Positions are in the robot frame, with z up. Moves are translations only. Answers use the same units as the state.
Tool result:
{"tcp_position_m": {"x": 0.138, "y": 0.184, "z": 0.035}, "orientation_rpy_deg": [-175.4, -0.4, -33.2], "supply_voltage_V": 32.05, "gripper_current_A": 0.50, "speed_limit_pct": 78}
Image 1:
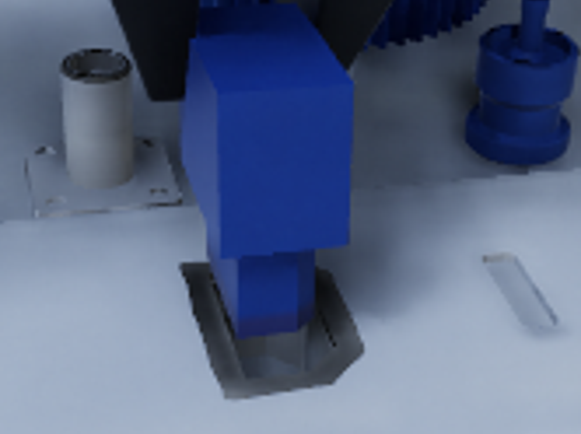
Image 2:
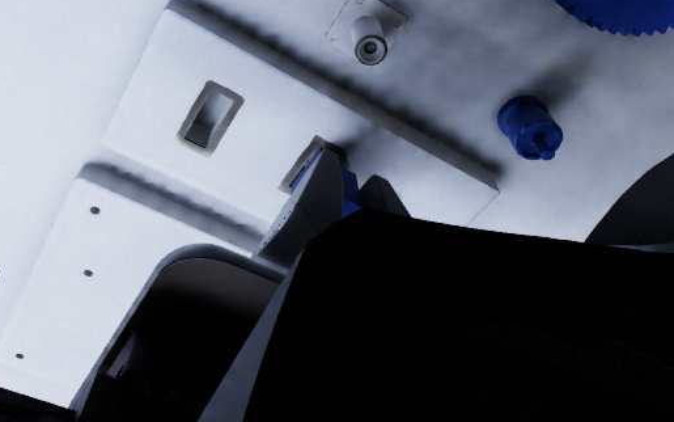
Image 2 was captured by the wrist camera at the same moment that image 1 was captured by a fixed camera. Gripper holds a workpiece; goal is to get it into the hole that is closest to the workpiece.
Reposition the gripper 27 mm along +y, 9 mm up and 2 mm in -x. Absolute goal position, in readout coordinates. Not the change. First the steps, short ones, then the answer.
Now at {"x": 0.138, "y": 0.184, "z": 0.035}
Move by {"x": -0.002, "y": 0.027, "z": 0.009}
x: 0.138 - 0.002 = 0.136
y: 0.184 + 0.027 = 0.211
z: 0.035 + 0.009 = 0.044
=> {"x": 0.136, "y": 0.211, "z": 0.044}
